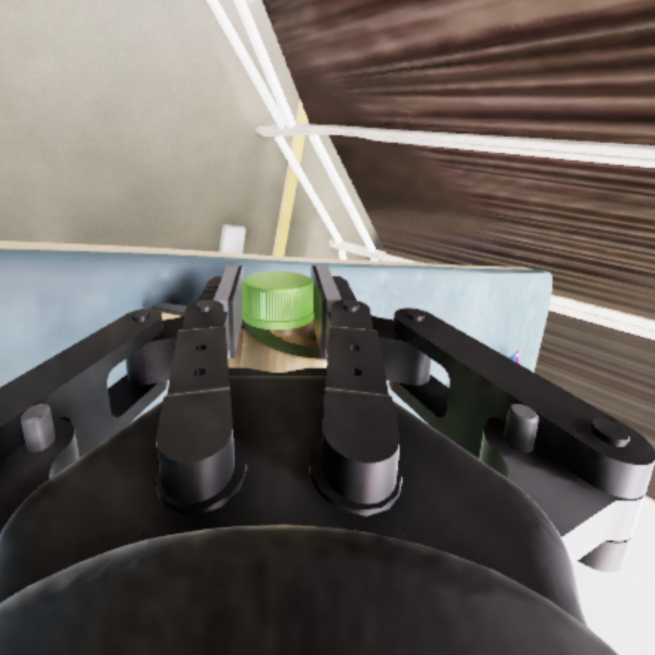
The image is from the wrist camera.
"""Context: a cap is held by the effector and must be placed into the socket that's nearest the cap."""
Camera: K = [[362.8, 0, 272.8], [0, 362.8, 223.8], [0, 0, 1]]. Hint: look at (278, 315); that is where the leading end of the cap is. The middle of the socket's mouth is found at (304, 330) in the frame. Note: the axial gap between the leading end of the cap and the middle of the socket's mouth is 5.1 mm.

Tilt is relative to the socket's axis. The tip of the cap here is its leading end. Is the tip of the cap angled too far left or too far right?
Too far right
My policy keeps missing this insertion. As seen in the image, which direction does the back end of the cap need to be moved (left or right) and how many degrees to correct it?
Right, 7.4 degrees
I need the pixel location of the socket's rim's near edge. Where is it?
(304, 345)
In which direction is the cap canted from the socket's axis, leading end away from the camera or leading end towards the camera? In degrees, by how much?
away, 0.8°
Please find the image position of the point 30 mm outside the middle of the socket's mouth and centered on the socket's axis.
(313, 261)
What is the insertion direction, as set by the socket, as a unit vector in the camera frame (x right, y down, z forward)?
[-0.12, 0.99, 0.11]
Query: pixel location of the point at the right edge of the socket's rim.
(341, 335)
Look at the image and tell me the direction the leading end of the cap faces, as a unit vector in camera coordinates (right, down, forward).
[0.01, 0.99, 0.11]
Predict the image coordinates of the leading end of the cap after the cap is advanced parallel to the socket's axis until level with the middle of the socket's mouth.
(276, 327)
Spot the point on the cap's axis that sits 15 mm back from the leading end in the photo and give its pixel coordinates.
(277, 281)
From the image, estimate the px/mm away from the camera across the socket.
0.9
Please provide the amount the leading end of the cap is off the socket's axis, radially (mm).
12 mm
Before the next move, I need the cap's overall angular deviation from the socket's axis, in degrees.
7.4°
